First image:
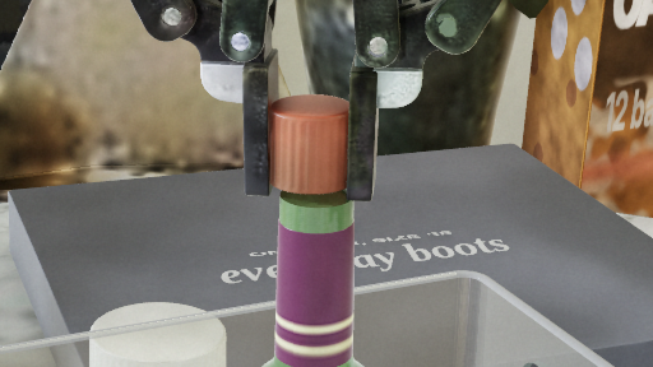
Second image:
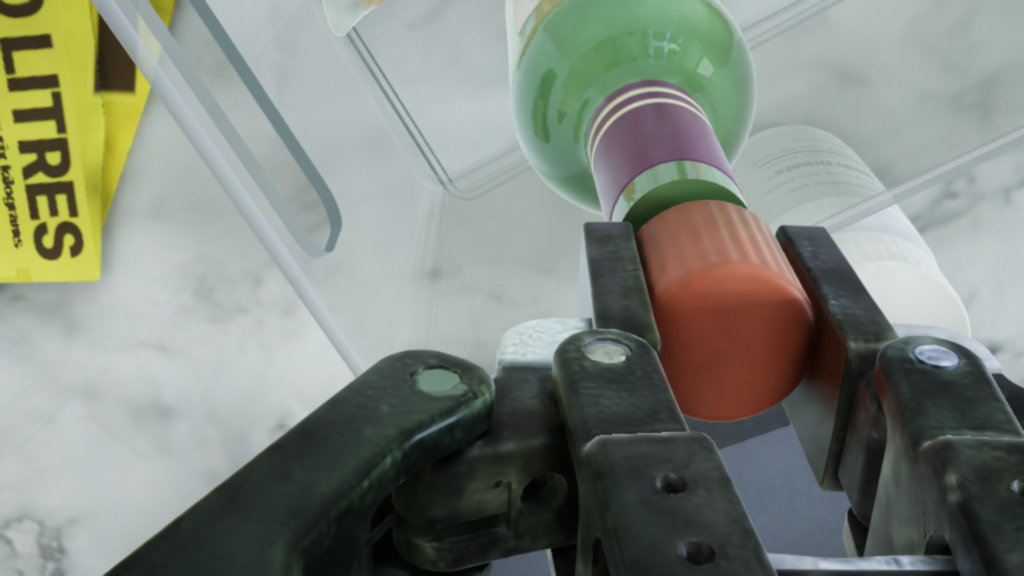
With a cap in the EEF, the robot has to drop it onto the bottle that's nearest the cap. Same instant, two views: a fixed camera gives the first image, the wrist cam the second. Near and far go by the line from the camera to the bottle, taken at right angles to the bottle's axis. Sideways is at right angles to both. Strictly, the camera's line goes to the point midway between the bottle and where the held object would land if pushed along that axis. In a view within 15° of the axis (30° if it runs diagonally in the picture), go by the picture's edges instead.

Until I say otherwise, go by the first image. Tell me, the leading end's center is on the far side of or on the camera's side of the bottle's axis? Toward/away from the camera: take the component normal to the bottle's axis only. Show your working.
The first image: leading end at [310, 180], bottle at [317, 194]
The second image: leading end at [700, 275], bottle at [685, 245]
Let g be the gap along the axis, d the offset away from the first image's camera, and s the offset to the right in the first image
s ≈ -1.8 mm
In the first image it looks 3.9 mm out along the axis: 0.94 g + 0.35 d = 3.9
In the second image it looks 4.9 mm out along the axis: 0.43 g + 0.86 d - 0.28 s = 4.9
Solving: g = 2.8 mm, d = 3.7 mm
So: Far side

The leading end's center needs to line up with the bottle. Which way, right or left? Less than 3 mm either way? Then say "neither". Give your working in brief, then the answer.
Leading end at [310, 180], bottle at [317, 194]
Gap along the axis ≈ 2.8 mm
Pushed straight on, it lands at [310, 189]
Its miss has a component of 6.3 px left
Scale that way ≈ 3.6 px/mm
Offset = 6.3 / 3.6 = 1.8 mm
So: neither

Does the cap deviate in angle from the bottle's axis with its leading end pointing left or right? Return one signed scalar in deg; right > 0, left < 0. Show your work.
Leading end at [310, 180]
20 mm back along its center line: [312, 111]
If it were straight, that would be at [312, 111]
The difference has a component of 0.1 px left
At about 3.65 px/mm, that's 0.1 / 3.65 = 0.0 mm
Its tail end leans asin(0.0 / 20) = 0° that way
So: 0

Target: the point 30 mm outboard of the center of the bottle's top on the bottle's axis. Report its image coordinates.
[319, 90]

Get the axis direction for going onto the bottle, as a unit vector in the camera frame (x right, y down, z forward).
[-0.02, 0.94, 0.34]

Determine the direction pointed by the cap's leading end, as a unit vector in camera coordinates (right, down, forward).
[-0.02, 0.94, 0.34]

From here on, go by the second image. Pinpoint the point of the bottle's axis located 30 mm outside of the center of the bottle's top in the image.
[721, 343]

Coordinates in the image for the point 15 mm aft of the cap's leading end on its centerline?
[718, 324]

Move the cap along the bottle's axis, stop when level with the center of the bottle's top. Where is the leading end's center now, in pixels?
[697, 267]
